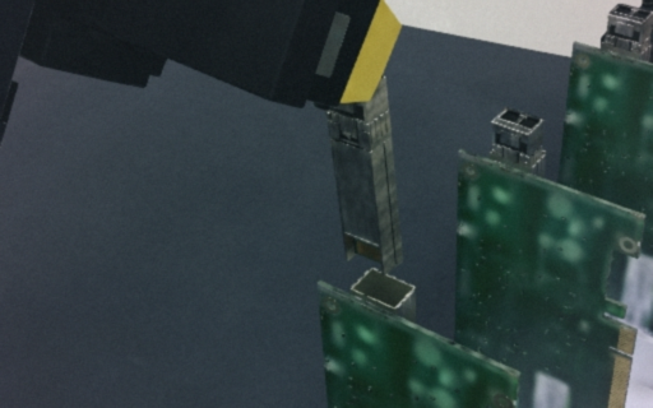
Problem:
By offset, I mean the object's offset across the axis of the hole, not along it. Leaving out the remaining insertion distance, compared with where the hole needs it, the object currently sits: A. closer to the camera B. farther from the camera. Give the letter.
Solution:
B
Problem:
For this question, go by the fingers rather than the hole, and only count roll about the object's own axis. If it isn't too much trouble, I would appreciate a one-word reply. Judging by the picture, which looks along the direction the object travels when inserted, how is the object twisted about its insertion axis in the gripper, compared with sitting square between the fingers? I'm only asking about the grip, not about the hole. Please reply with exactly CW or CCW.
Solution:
CCW
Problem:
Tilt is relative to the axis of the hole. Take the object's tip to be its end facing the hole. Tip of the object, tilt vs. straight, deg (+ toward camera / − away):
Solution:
4°
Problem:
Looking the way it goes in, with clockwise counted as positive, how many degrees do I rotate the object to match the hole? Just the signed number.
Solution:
-3
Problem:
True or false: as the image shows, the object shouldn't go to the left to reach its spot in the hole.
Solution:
True
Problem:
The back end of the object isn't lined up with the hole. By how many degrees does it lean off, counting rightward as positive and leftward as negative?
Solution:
-3°
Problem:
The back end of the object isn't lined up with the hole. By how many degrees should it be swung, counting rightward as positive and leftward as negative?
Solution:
+3°
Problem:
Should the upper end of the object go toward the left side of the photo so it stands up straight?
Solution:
No
